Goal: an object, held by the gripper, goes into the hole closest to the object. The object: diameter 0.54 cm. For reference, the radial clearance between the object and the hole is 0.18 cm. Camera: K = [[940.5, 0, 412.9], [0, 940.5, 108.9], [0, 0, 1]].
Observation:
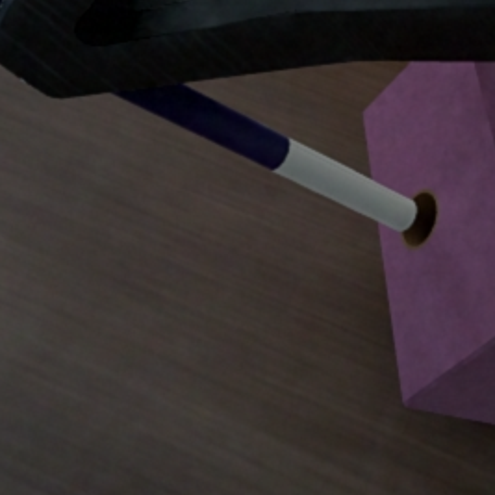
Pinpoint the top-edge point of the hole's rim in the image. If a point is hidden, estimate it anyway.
(427, 192)
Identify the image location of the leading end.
(404, 215)
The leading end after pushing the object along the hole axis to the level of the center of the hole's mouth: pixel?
(418, 220)
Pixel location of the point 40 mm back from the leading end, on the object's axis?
(197, 113)
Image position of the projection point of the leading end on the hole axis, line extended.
(405, 214)
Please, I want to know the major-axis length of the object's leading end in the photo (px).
34 px
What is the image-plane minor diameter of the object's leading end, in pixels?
21 px
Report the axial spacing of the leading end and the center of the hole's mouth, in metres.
0.0029 m
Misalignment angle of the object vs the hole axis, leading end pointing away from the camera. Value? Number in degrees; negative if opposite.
5
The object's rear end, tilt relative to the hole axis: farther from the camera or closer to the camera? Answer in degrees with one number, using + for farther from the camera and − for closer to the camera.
-5
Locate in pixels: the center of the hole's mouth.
(419, 219)
